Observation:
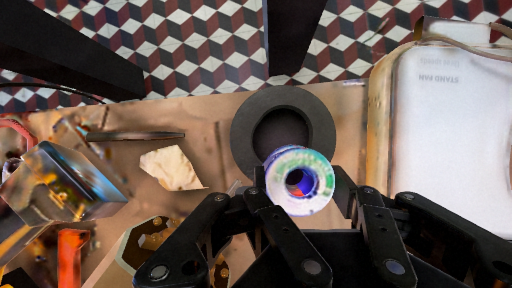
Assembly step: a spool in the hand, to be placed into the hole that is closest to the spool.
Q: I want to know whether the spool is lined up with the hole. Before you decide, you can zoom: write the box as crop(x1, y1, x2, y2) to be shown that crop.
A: crop(210, 30, 450, 270)
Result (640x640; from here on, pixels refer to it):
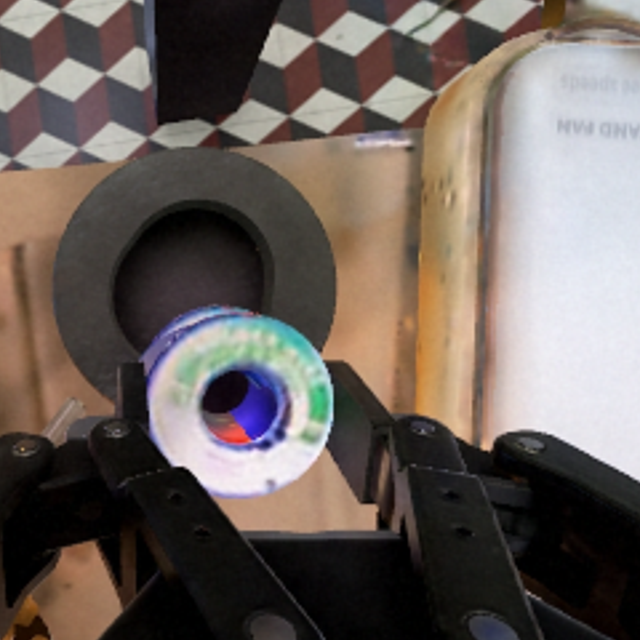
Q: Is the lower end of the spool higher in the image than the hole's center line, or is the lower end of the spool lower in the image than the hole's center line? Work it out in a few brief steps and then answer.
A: Leading end at (212, 396), hole at (192, 288)
Gap along the axis ≈ 8.4 mm
Pushed straight in, it lands at (210, 392)
Its miss has a component of 104.1 px down in the image
Scale that way ≈ 2.98 px/mm
Offset = 104.1 / 2.98 = 34.9 mm
So: lower
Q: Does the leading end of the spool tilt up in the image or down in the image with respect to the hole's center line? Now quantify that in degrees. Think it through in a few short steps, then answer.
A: Leading end at (212, 396)
30 mm back along its center line: (231, 422)
If it were straight, that would be at (221, 413)
The difference has a component of 8.7 px down in the image
At about 3.71 px/mm, that's 8.7 / 3.71 = 2.3 mm
Its tail end leans asin(2.3 / 30) = 4° that way, so its leading end points up in the image
So: up, 4°
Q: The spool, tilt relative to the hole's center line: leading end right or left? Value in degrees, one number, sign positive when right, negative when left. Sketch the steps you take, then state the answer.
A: Leading end at (212, 396)
30 mm back along its center line: (231, 422)
If it were straight, that would be at (221, 413)
The difference has a component of 9.4 px right
At about 3.75 px/mm, that's 9.4 / 3.75 = 2.5 mm
Its tail end leans asin(2.5 / 30) = 5° that way, so its leading end points left
So: -5
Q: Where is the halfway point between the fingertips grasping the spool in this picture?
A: (228, 387)
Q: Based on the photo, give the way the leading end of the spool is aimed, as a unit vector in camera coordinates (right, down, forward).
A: [-0.02, -0.08, 1.00]
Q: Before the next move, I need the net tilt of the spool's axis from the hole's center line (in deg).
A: 7°
